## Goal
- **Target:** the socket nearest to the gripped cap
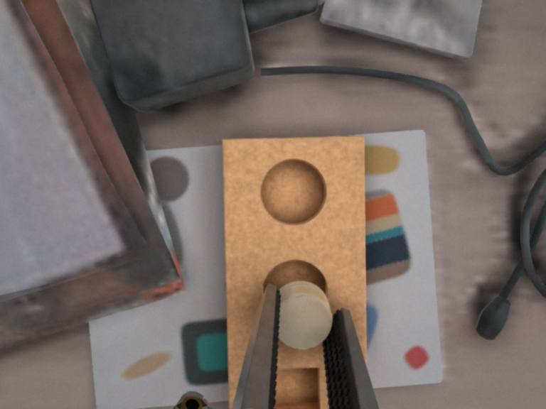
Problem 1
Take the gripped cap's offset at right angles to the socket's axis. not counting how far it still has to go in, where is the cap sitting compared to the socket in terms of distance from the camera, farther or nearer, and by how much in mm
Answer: farther, 7.5 mm

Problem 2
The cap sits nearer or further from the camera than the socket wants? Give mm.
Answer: Further, 7.5 mm.

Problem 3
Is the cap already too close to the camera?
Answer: No

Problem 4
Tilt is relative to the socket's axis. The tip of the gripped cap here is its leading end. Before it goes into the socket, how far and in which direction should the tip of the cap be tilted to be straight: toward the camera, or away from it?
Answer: 8° away from the camera

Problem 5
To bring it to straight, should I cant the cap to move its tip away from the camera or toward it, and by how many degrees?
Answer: Tip away from the camera, 8°

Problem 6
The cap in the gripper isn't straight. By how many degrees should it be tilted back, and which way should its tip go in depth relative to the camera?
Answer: 8°, tip away from the camera

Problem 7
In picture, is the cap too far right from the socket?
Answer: Yes

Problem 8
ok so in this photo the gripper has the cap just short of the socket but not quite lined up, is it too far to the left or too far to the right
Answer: too far to the right
